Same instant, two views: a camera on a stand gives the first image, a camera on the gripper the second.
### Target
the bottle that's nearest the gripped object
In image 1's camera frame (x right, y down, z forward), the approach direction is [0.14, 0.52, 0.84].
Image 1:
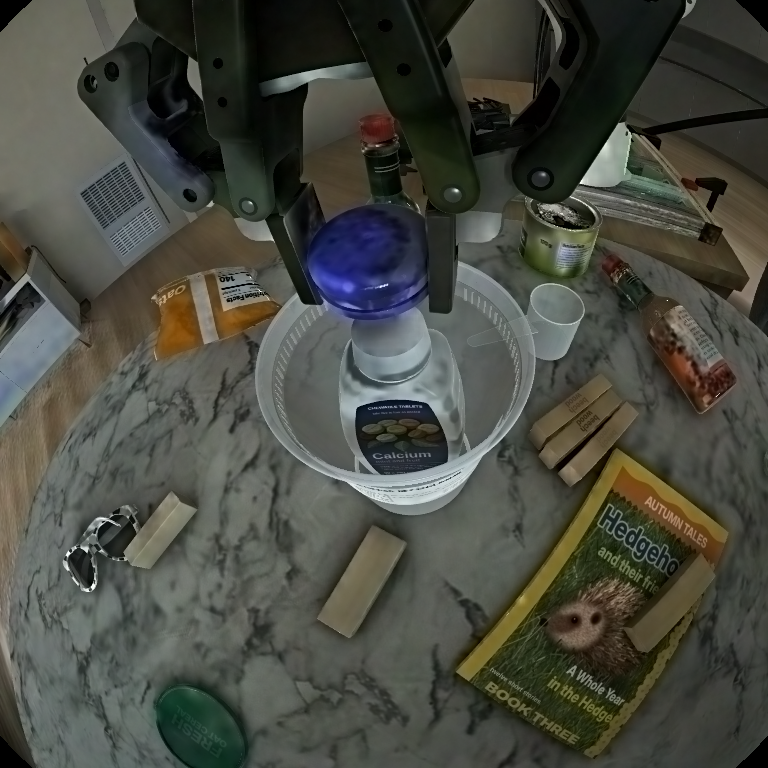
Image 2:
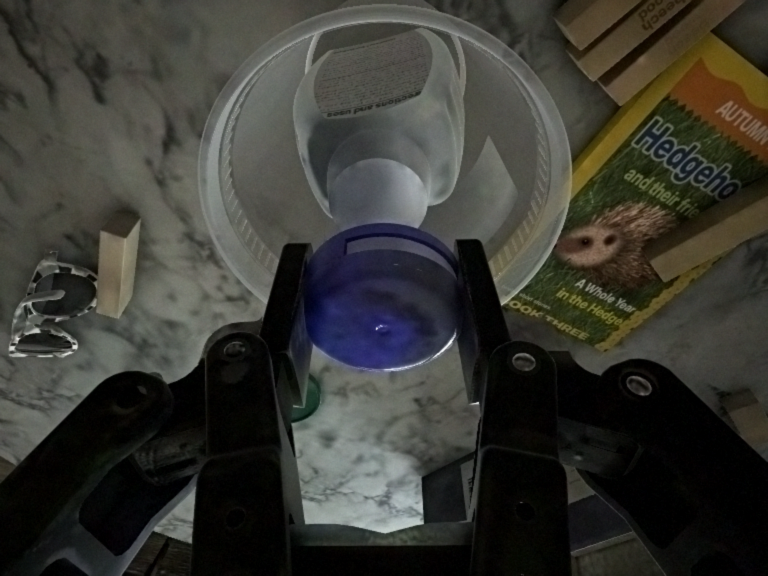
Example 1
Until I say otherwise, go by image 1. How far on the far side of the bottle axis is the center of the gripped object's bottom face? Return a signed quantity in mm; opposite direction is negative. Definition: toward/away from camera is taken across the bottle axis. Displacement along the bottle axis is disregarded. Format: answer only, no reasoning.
-4.7

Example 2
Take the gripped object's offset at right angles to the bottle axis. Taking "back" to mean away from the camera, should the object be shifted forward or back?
back

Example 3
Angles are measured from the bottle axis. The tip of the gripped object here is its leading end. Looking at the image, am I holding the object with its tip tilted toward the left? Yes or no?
No

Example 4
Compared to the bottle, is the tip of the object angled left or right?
Right.

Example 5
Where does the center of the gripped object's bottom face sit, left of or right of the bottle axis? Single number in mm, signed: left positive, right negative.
-0.1

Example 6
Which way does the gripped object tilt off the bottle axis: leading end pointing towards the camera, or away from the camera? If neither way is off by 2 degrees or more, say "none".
away
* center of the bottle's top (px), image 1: x=387, y=326
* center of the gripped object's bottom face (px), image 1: x=377, y=271
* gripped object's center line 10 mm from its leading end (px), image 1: x=371, y=249
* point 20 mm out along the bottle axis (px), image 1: x=380, y=290
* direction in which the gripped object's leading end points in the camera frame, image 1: [0.16, 0.44, 0.89]
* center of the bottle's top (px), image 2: x=378, y=204
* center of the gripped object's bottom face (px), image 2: x=383, y=283
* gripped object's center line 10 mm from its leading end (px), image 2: x=383, y=312
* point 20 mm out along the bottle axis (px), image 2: x=377, y=241
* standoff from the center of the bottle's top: 33.0 mm
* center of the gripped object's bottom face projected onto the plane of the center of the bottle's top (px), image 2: x=384, y=216
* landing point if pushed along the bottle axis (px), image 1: x=389, y=335
